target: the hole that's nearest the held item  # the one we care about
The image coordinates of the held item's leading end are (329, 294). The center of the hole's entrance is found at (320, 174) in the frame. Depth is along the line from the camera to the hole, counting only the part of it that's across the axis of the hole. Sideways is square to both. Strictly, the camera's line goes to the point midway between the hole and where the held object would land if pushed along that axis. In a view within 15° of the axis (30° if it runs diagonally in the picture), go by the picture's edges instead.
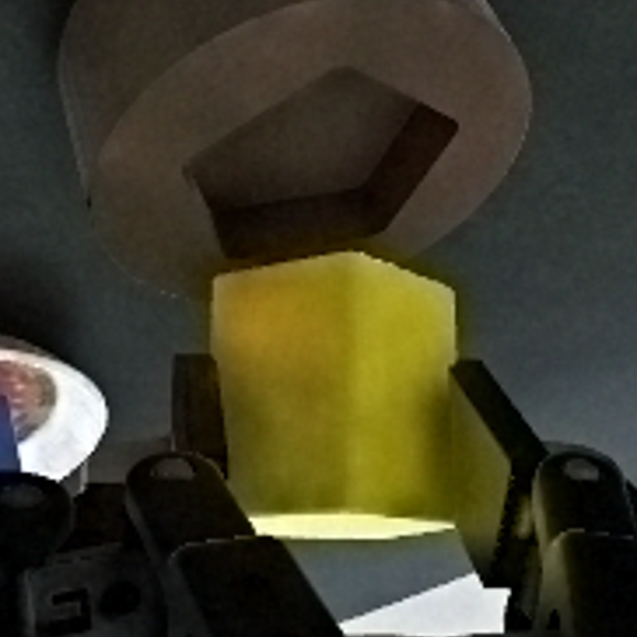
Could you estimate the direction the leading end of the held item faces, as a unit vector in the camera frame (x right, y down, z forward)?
[0.04, -0.98, 0.21]

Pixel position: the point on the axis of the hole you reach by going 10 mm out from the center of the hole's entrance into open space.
(340, 222)

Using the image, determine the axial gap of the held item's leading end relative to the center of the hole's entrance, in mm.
10.1 mm

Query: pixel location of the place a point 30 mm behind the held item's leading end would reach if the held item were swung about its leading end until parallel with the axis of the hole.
(385, 450)

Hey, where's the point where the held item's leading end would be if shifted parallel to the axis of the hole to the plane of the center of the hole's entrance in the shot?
(312, 247)

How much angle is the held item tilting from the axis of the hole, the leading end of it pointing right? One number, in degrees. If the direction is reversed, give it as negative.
19

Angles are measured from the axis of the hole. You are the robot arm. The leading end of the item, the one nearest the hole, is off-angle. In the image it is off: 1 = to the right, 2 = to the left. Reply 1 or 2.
1

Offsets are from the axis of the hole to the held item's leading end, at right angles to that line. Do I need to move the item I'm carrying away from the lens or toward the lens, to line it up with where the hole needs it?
I need to move it toward the lens.

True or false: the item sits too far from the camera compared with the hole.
True

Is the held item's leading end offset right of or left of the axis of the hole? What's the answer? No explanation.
Left

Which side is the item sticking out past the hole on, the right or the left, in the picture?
left

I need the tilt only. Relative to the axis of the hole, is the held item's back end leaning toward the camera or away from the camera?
Away

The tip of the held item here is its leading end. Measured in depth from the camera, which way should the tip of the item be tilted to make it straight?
Away from the camera
